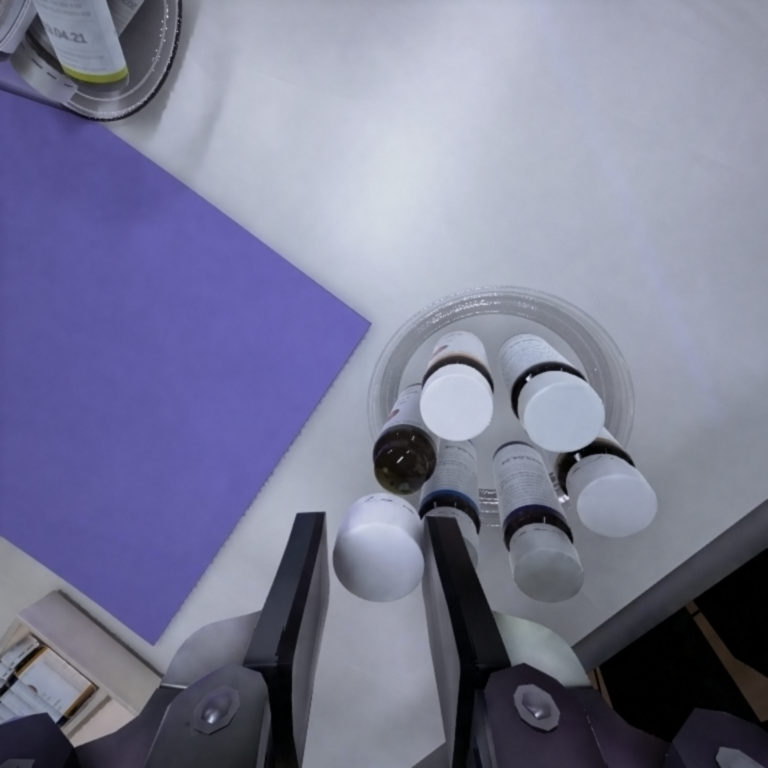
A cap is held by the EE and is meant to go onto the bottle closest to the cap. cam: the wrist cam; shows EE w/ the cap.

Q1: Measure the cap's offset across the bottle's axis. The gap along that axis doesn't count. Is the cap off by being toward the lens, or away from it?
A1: Toward the lens, 1.9 mm.
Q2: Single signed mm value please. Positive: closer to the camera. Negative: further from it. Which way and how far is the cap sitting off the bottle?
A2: 1.9
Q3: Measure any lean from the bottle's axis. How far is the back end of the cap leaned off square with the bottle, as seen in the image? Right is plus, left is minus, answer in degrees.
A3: 7°
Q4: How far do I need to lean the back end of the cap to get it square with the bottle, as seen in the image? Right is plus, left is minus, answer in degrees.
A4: -7°
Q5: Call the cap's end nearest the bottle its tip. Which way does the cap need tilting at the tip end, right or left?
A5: Right
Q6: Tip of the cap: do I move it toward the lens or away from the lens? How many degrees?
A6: Toward the lens, 5°
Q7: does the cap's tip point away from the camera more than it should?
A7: yes
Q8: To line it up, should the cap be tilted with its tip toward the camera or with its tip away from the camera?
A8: Tilt it 5° with its tip toward the camera.
